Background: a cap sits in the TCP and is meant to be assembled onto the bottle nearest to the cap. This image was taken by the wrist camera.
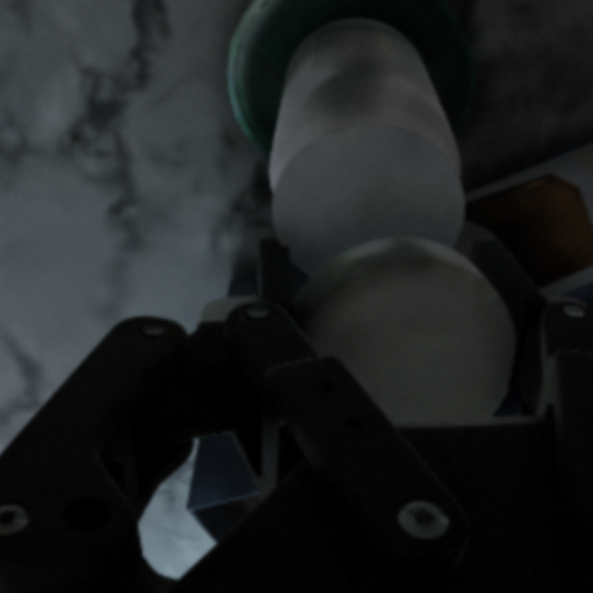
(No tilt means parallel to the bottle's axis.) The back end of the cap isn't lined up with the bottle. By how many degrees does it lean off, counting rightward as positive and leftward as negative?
+8.3°
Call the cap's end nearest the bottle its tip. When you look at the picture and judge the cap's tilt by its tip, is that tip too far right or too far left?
The tip is too far left.
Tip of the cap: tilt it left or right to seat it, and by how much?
Right by 8.3°
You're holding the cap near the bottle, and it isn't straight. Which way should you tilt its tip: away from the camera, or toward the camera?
toward
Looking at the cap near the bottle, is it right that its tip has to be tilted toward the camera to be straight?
Yes
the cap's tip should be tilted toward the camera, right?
yes
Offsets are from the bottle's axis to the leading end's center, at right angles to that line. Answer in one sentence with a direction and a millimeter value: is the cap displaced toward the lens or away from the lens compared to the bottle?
It is displaced 24 mm away from the lens.
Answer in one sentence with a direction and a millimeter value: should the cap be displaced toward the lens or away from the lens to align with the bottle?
It should be displaced 24 mm toward the lens.
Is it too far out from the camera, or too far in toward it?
Too far out from the camera, 24 mm.
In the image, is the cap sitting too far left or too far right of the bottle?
Right
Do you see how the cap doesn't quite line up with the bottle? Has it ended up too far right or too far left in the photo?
It's ended up too far right.
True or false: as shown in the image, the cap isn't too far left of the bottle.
True
